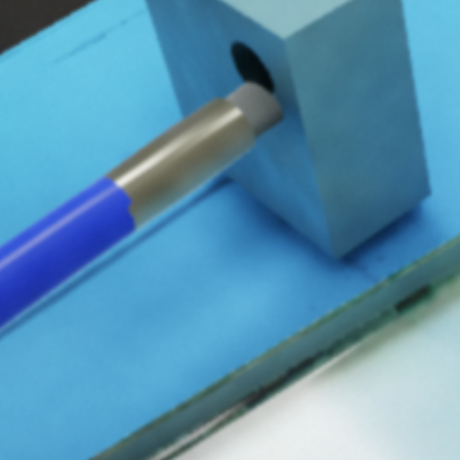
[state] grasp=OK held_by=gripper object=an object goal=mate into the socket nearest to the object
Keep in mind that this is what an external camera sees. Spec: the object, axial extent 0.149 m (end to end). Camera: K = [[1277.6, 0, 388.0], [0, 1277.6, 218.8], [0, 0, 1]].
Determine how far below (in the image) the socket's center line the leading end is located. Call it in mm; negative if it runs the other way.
5
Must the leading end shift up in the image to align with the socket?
Yes
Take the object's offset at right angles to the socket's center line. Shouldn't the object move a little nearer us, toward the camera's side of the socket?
No
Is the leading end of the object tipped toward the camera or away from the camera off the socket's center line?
Away
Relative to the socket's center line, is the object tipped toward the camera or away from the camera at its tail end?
Toward
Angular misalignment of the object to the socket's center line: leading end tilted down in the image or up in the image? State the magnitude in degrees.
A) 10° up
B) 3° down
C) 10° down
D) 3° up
D
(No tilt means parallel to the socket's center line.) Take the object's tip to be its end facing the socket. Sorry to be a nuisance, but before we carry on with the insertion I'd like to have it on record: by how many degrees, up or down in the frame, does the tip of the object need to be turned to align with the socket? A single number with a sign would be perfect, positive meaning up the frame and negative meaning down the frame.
-3°
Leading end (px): [263, 102]
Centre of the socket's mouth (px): [253, 72]
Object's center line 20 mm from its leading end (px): [159, 175]
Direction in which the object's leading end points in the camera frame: [0.67, -0.55, 0.49]
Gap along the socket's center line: 2 mm
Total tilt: 7°
